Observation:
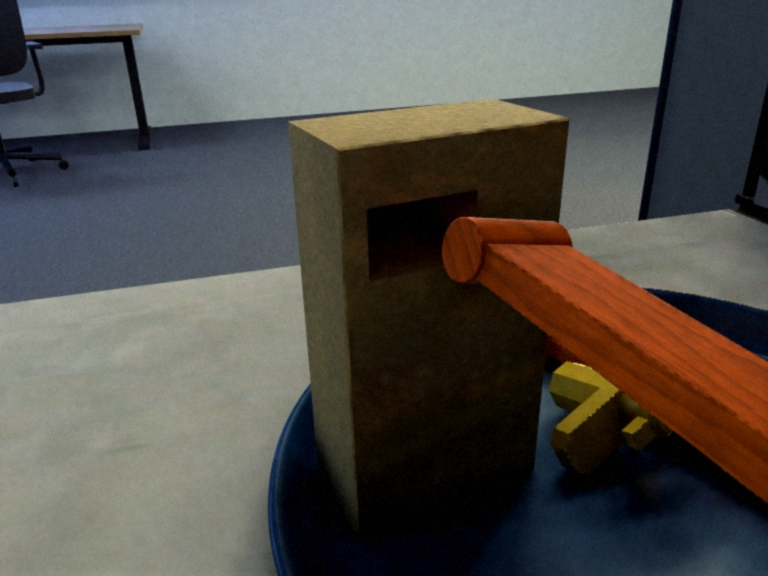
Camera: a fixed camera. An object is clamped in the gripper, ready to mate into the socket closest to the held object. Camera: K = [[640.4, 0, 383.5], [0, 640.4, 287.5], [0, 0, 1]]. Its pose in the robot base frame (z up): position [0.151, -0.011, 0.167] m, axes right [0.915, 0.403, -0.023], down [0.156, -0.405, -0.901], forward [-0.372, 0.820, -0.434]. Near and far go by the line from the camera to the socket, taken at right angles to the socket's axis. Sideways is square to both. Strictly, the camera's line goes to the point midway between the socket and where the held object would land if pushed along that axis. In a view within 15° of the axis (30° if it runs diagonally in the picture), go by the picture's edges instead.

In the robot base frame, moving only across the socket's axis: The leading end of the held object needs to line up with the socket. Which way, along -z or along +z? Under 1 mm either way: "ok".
-z

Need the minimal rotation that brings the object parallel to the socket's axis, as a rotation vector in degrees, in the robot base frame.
[-3, -4, -2]

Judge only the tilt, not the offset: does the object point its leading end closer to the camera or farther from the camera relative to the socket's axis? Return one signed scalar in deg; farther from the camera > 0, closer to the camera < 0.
-5

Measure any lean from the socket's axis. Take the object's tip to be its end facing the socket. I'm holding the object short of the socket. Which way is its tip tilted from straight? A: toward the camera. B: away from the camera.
A

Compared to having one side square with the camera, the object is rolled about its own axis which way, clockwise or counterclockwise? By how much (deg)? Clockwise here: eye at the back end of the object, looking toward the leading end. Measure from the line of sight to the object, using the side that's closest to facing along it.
Counterclockwise, 24°

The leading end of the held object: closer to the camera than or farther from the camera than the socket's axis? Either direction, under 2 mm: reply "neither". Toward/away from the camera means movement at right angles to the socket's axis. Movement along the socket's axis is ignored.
neither

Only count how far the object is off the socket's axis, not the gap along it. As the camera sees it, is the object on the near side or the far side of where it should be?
the far side

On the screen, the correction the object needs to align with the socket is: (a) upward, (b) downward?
(b) downward

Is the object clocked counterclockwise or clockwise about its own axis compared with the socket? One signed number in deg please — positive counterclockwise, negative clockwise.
-13

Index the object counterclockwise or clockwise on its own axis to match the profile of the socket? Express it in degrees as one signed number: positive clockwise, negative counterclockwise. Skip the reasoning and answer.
-13

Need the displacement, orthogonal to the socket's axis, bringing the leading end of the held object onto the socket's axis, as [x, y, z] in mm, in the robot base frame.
[-3.6, -4.1, -5.4]
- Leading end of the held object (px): (489, 238)
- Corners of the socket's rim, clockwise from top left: (366, 208), (477, 189), (474, 258), (369, 282)
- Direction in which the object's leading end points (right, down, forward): [-0.46, -0.45, 0.76]
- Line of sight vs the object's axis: 45°

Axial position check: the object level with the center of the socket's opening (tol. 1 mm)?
No
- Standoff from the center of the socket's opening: 2.1 cm
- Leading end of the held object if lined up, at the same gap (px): (468, 264)
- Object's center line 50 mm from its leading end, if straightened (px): (658, 335)
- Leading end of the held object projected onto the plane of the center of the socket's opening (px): (442, 212)
